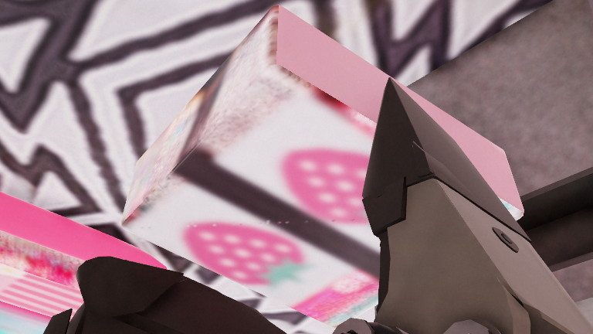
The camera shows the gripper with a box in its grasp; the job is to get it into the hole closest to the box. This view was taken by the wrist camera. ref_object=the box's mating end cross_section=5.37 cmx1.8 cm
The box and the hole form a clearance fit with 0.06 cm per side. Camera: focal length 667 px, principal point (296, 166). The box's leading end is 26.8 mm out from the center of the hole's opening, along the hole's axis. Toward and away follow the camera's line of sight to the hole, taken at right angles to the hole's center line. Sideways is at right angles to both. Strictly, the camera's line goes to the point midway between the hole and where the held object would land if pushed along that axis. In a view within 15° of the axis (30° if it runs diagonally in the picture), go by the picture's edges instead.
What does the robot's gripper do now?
Tilt the box's tail end 6° towards the camera, pivoting on its leading end. Roll it 9° clockwise, as seen from its tail end. Move the box 9.7 mm up in the image and 4.0 mm away from the camera. Then push it straight in.
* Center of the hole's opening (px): (495, 247)
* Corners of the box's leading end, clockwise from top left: (333, 269), (507, 153), (528, 215), (336, 331)
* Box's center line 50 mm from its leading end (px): (241, 131)
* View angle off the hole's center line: 39°
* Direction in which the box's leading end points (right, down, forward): [0.75, 0.49, 0.45]
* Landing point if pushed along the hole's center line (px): (485, 287)
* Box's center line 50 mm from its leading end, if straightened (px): (248, 143)
